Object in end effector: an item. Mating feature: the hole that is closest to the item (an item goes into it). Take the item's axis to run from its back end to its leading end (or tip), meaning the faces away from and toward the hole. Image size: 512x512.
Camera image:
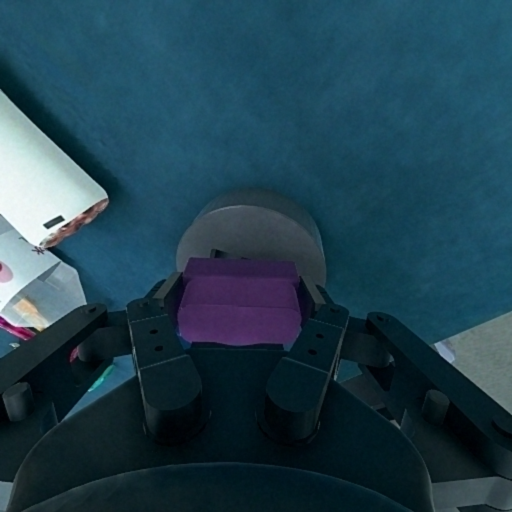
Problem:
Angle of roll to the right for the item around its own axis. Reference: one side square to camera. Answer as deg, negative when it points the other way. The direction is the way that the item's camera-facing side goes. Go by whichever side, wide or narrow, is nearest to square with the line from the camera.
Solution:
0

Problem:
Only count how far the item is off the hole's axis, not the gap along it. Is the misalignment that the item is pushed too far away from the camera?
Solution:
No

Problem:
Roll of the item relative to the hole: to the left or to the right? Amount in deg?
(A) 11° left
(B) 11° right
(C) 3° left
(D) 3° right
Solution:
A

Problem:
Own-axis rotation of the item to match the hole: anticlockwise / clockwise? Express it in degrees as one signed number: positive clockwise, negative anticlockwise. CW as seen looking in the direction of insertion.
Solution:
11

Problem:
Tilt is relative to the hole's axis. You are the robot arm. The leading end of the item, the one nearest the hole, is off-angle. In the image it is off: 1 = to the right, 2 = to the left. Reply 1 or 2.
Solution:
2

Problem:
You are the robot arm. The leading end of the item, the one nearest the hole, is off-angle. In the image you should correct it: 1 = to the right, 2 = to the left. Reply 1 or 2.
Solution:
1

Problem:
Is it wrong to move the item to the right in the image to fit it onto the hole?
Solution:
No

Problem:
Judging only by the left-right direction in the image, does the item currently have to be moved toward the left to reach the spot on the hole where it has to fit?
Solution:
No

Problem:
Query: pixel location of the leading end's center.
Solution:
(241, 280)

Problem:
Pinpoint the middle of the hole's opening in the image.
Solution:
(248, 276)

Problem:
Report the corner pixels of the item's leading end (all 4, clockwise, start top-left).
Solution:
(187, 256), (296, 261), (289, 300), (192, 297)

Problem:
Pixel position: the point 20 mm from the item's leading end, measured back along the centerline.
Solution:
(240, 301)

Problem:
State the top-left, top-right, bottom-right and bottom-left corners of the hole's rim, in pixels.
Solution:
(211, 247), (296, 272), (282, 302), (205, 280)

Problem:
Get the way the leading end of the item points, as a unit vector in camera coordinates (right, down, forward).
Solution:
[-0.02, -0.55, 0.84]

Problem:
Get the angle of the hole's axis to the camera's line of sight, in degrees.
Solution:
39

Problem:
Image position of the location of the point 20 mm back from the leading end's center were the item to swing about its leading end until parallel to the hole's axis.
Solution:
(235, 301)

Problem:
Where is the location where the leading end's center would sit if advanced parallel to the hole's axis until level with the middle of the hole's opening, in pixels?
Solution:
(248, 254)
